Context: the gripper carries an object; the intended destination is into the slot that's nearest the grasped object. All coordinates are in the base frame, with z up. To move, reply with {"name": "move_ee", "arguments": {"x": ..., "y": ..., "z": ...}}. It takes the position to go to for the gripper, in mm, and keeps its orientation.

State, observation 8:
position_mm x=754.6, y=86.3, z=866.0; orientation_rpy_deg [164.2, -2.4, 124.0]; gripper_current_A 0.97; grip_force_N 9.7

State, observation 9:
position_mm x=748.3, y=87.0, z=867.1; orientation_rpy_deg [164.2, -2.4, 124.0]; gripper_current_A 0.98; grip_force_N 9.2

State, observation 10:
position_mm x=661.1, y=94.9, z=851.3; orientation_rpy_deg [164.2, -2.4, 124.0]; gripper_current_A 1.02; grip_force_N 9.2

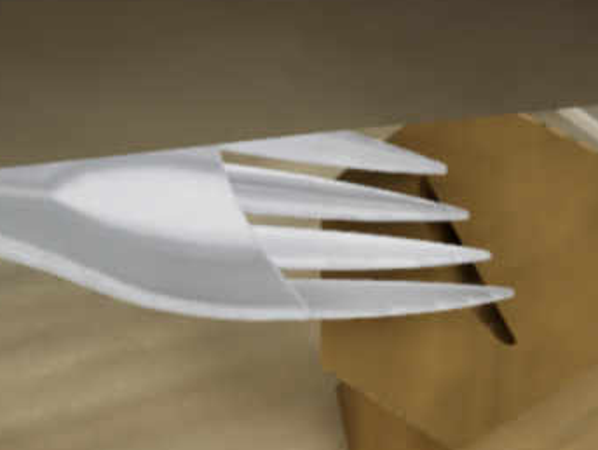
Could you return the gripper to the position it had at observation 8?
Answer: {"name": "move_ee", "arguments": {"x": 754.6, "y": 86.3, "z": 866.0}}
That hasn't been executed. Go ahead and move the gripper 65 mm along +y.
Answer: {"name": "move_ee", "arguments": {"x": 661.1, "y": 159.9, "z": 851.3}}
